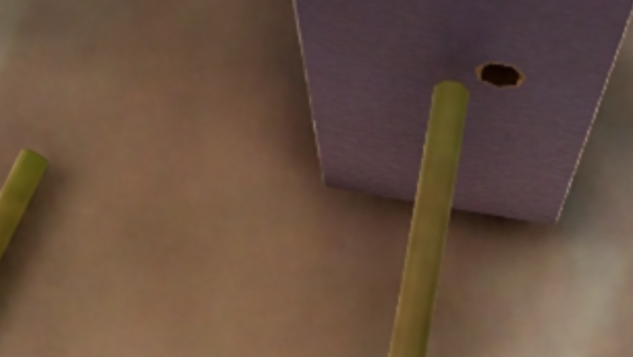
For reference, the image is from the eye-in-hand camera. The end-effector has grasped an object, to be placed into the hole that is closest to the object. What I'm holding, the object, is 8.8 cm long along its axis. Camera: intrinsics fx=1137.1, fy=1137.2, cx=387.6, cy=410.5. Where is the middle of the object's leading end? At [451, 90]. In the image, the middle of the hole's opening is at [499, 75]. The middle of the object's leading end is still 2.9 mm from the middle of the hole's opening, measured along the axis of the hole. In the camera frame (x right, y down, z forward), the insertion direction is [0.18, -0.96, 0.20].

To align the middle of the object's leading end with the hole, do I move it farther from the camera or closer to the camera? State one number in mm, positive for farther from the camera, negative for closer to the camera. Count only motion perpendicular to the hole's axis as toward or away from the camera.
0.5
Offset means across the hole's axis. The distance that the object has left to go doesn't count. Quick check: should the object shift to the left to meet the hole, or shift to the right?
It should shift to the right.
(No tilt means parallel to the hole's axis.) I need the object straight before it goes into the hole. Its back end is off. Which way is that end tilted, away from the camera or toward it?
Toward the camera.
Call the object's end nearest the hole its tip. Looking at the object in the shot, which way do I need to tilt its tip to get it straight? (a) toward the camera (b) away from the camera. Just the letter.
a
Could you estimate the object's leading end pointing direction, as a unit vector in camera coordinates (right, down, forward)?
[0.17, -0.94, 0.29]
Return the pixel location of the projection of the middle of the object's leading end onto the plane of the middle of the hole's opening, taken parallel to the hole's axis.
[456, 65]
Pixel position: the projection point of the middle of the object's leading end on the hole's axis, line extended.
[495, 100]
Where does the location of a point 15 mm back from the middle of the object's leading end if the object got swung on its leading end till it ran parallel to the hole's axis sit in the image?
[427, 220]
